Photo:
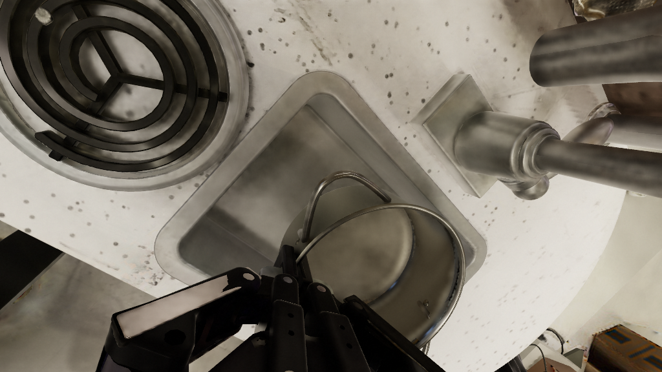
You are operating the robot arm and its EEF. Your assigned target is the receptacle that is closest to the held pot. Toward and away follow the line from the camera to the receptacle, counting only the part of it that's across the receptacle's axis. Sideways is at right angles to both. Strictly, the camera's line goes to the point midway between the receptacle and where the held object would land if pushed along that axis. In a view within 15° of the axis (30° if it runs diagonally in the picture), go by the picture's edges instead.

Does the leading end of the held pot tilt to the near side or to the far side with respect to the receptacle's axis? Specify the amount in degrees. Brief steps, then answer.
If it were straight, the held pot would be seen about 36° from end-on
It's seen about 36° from end-on
Its rear end leans 36 - 36 = 0°
Answer: 0°
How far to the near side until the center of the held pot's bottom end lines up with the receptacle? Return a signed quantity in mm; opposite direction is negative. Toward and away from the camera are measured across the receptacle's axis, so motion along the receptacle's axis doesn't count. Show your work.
Leading end at [348, 249], receptacle at [351, 254]
Gap along the axis ≈ 1.5 mm
Pushed straight in, it lands at [347, 248]
Its miss has a component of 6.9 px to the near side
Scale that way ≈ 0.98 px/mm
Offset = 6.9 / 0.98 = 7.0 mm
Answer: -7.0
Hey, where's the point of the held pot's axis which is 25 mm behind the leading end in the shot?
[359, 266]
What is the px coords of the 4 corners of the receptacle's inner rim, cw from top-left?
[323, 84], [479, 255], [370, 368], [169, 252]
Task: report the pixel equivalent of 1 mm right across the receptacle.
1.2
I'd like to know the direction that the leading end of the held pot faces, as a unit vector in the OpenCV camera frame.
[-0.28, -0.31, 0.91]
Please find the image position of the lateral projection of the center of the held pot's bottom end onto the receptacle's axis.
[352, 255]
